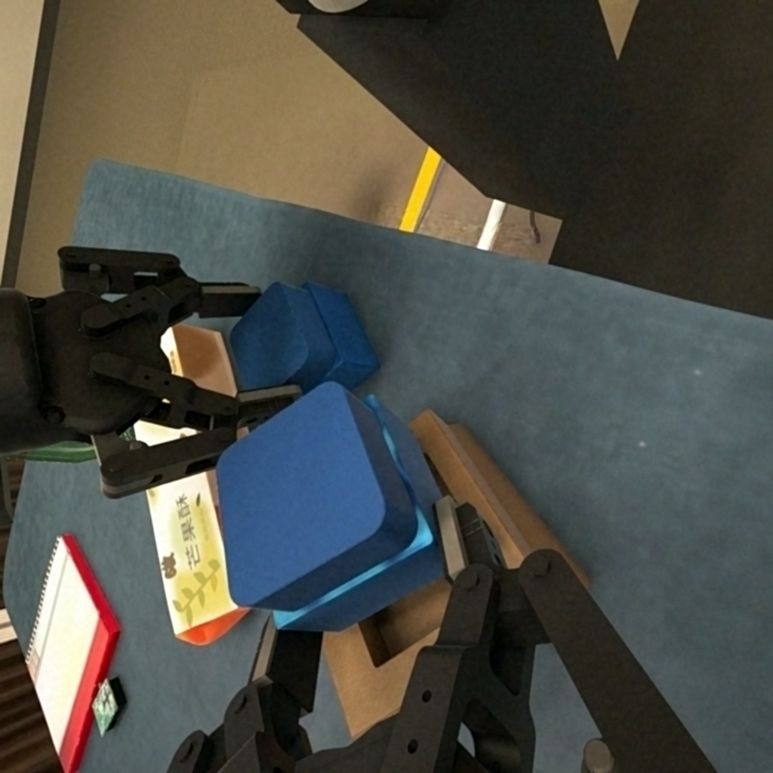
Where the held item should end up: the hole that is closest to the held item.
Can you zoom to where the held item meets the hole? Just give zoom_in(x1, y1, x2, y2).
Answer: zoom_in(160, 313, 620, 773)
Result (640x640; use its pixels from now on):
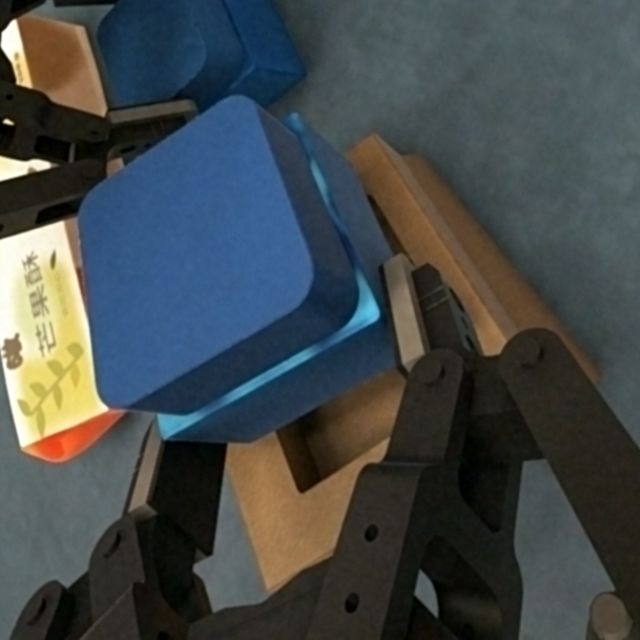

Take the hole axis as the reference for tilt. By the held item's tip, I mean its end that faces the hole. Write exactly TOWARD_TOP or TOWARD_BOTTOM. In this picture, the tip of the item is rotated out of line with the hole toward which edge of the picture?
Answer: TOWARD_BOTTOM

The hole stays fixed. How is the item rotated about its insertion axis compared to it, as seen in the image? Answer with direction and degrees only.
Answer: clockwise 5 degrees

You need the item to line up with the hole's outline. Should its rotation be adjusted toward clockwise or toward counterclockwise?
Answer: It should be adjusted toward counterclockwise.

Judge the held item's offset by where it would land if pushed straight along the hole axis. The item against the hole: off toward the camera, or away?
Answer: away

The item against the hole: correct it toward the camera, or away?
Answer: toward the camera

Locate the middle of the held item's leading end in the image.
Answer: (301, 292)

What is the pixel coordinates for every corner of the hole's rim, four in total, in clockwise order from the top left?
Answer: (225, 300), (370, 192), (481, 376), (299, 496)

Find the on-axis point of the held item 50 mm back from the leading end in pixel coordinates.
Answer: (202, 248)

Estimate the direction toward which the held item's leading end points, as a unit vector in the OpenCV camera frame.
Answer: [0.47, 0.45, 0.76]

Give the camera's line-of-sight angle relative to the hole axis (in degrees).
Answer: 27°

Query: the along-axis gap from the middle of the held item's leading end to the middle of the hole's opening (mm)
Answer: 16.7 mm

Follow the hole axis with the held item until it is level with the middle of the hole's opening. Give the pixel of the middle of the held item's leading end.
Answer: (326, 300)
